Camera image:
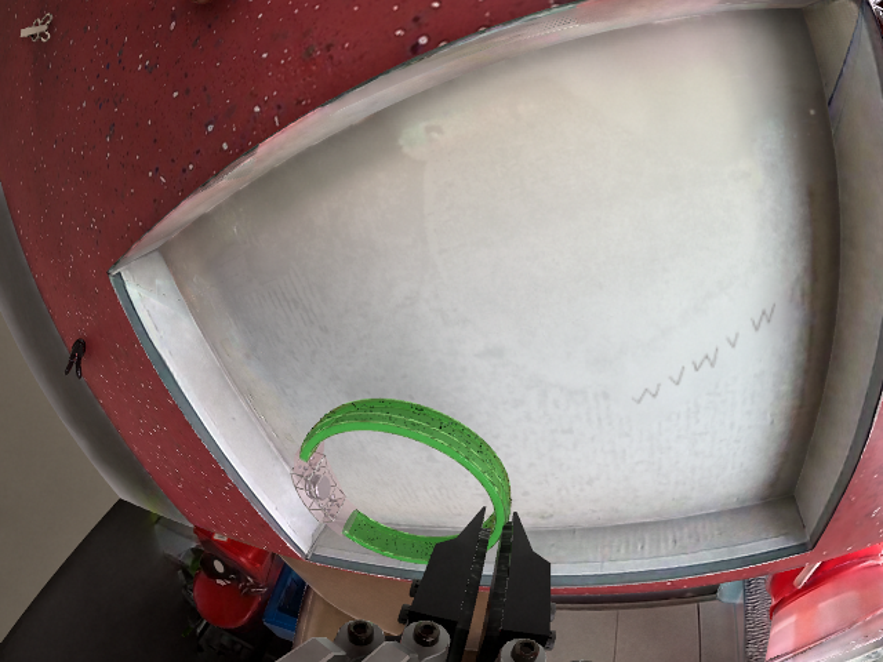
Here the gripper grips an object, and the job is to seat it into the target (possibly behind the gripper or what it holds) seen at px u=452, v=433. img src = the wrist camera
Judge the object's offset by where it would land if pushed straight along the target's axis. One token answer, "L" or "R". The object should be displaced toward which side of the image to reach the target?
R
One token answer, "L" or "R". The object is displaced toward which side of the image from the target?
L
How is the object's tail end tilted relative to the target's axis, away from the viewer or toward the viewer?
toward
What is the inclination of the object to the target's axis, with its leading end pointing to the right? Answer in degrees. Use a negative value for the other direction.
-2
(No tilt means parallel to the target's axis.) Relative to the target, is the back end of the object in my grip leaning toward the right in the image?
Yes
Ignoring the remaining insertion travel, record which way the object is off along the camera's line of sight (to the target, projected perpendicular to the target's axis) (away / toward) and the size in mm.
Away, 23.9 mm
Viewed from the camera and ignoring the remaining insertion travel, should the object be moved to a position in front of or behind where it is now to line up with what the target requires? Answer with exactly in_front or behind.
in_front
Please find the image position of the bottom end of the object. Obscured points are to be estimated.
x=403, y=480
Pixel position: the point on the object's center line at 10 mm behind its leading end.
x=394, y=501
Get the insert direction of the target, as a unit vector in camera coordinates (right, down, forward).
[0.29, -0.49, 0.82]
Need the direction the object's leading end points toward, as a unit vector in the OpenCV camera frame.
[0.23, -0.43, 0.87]
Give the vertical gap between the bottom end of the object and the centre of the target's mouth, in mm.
8.9 mm
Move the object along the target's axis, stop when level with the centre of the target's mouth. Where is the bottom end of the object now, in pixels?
x=411, y=463
